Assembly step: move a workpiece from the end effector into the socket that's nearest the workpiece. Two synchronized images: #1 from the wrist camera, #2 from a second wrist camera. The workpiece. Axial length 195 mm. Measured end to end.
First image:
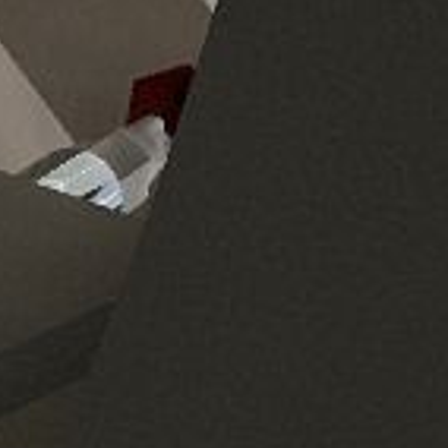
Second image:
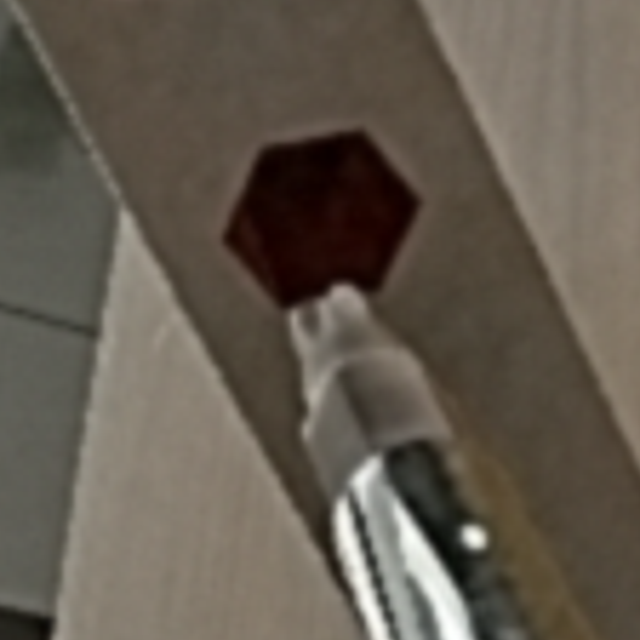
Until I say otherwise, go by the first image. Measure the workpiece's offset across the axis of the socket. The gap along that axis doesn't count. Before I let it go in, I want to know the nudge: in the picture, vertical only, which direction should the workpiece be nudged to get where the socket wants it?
Down
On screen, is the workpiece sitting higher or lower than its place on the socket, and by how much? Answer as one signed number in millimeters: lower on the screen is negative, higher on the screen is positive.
+1.1 mm
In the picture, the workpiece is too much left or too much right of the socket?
Too much right
